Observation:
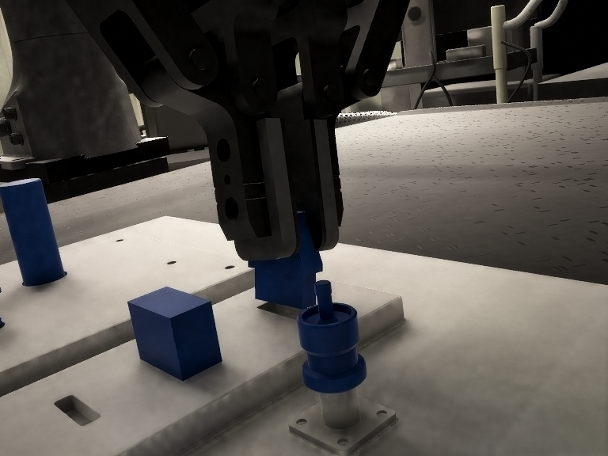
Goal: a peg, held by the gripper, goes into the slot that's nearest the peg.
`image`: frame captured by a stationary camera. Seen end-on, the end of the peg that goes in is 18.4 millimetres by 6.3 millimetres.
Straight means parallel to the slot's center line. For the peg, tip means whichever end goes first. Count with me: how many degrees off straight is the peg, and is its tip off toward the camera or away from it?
6 degrees, toward the camera.
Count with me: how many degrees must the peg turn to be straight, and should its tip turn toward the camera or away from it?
6 degrees, away from the camera.
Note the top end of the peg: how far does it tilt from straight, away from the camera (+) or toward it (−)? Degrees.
6°
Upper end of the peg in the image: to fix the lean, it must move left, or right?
left
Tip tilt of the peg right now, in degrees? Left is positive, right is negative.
+8°
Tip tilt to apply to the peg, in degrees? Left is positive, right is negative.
-8°
